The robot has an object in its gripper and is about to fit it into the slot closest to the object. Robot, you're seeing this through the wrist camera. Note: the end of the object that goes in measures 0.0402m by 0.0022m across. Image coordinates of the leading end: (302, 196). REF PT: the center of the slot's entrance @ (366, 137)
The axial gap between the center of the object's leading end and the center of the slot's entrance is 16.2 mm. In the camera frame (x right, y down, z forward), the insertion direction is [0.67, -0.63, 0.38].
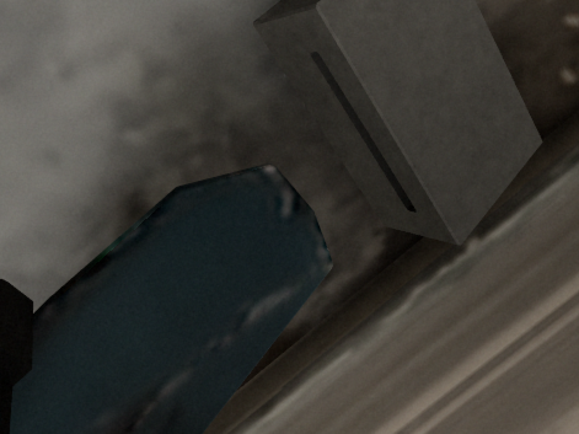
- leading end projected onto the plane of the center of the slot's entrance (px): (354, 144)
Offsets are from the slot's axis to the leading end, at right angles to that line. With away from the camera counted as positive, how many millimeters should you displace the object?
-6.3 mm
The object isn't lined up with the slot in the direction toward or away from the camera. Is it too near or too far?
Too far
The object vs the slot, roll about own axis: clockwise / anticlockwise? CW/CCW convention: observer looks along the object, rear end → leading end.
clockwise
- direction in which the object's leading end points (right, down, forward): [0.69, -0.66, 0.30]
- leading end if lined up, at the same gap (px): (312, 191)
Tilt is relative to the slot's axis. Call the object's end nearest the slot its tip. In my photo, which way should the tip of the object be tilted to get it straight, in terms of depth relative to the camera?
Away from the camera
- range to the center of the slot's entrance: 11.4 cm
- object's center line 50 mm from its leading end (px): (105, 396)
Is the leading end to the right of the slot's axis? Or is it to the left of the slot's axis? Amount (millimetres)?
left, 0.6 mm
